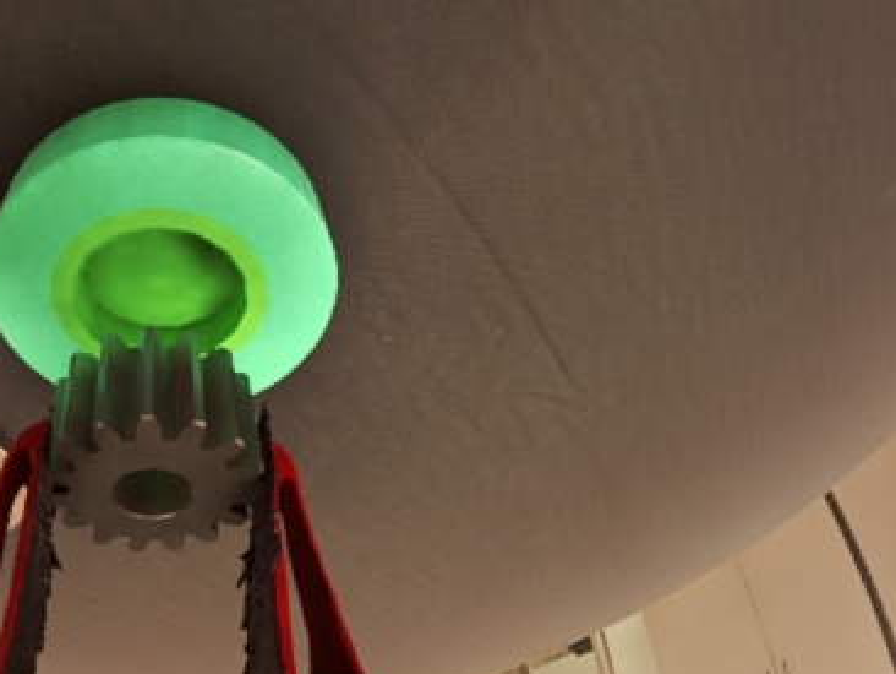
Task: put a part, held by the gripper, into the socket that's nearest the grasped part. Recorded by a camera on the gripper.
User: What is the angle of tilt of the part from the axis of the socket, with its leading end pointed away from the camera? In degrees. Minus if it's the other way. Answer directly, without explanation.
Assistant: 5
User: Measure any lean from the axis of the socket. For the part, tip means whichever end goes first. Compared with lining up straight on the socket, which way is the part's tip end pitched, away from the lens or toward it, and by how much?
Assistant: Away from the lens, 5°
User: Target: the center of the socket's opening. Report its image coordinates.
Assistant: (159, 301)
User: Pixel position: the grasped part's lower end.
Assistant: (153, 401)
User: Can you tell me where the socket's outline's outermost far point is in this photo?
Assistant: (155, 362)
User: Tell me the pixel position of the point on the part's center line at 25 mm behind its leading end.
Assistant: (152, 493)
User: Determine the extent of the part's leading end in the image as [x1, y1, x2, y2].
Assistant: [57, 324, 250, 463]
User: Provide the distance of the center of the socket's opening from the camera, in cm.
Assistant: 16.3 cm
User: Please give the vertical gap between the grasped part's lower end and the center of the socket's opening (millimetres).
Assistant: 35.7 mm
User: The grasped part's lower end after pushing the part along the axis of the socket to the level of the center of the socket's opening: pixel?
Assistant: (159, 295)
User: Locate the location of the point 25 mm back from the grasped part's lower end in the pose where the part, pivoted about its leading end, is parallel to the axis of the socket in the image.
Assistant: (147, 500)
